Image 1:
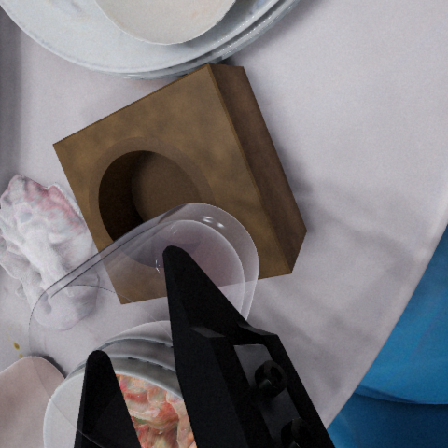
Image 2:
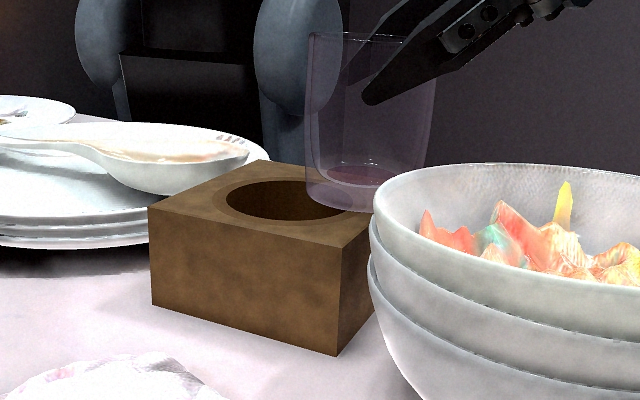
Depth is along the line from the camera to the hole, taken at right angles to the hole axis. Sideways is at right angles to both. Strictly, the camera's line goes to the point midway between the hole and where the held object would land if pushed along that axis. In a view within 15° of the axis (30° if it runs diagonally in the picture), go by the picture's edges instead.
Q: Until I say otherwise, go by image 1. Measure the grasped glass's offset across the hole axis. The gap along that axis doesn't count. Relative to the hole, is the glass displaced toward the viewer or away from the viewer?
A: Toward the viewer
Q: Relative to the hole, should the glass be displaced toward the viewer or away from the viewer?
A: Away from the viewer
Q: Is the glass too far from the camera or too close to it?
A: Too close to the camera, by 8.8 mm.
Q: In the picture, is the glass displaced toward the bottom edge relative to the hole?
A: Yes
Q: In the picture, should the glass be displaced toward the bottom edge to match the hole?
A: No
